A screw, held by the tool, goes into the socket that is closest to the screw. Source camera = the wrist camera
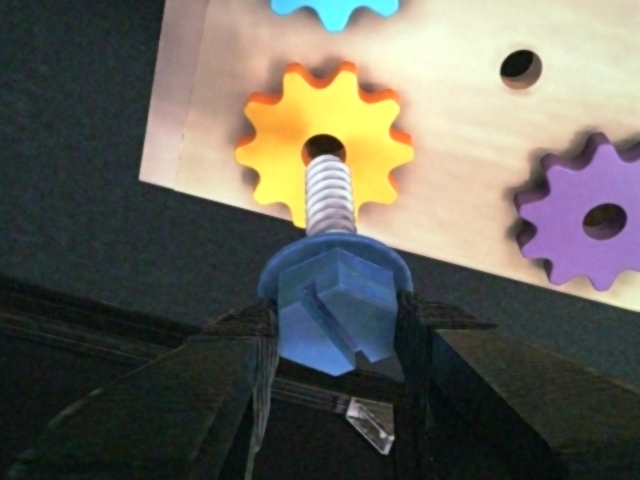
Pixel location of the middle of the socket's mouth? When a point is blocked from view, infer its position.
[323, 155]

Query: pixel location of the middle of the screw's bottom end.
[325, 171]

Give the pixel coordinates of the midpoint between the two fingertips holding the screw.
[336, 307]

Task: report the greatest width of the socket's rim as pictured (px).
45

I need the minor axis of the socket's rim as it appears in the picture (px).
41

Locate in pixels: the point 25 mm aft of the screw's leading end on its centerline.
[328, 229]

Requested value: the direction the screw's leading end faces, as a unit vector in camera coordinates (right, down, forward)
[-0.03, -0.65, 0.76]

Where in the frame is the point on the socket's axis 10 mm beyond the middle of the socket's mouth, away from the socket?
[322, 169]

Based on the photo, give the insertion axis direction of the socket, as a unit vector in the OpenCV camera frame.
[0.05, -0.53, 0.85]

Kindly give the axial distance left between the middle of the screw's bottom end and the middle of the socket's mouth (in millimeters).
19

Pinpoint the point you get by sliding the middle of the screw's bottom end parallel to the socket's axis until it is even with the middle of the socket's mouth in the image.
[327, 142]

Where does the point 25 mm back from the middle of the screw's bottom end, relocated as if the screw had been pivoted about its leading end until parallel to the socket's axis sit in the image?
[321, 216]

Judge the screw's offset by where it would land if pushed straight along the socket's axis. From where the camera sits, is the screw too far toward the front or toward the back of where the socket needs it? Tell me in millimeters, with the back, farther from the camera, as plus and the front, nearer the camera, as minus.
-4 mm

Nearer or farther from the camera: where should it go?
farther

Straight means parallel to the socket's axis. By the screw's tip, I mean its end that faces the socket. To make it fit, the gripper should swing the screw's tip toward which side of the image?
Right

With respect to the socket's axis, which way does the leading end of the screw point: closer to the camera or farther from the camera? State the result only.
Closer
